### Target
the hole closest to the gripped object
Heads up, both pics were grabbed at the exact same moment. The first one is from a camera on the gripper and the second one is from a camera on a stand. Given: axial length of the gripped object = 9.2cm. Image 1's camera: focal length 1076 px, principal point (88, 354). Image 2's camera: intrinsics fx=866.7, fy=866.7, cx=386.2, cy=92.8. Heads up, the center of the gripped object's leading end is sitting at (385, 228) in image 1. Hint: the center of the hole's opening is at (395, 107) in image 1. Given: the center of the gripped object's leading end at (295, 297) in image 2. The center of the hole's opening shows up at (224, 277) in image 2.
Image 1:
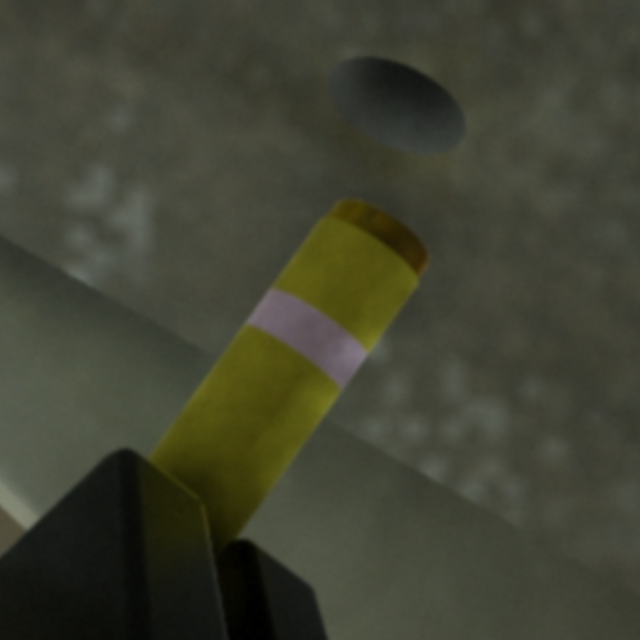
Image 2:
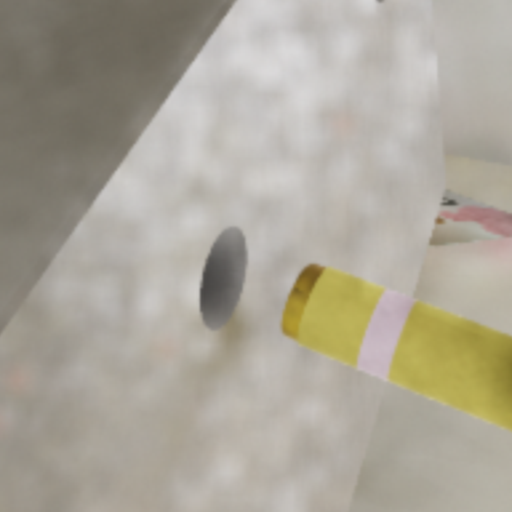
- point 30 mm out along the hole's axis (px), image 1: (172, 506)
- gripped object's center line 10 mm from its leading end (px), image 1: (302, 343)
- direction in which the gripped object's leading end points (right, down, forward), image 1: [0.59, -0.81, 0.05]
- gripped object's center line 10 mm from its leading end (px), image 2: (390, 335)
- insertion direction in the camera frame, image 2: [-0.96, -0.09, 0.27]
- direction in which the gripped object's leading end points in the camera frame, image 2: [-0.93, -0.31, 0.22]
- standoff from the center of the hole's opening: 4.4 mm
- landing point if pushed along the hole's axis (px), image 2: (254, 290)
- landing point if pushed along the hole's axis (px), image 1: (412, 178)
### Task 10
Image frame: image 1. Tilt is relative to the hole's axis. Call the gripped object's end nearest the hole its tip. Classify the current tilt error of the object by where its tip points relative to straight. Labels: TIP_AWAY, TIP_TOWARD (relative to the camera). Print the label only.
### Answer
TIP_TOWARD
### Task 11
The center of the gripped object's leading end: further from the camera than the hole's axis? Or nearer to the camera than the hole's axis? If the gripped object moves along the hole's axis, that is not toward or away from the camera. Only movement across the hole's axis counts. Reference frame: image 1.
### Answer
further
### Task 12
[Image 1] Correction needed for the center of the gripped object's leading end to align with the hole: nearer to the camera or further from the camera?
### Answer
nearer
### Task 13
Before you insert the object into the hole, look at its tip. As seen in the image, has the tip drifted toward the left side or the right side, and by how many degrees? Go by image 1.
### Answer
The right side, 6.8 degrees
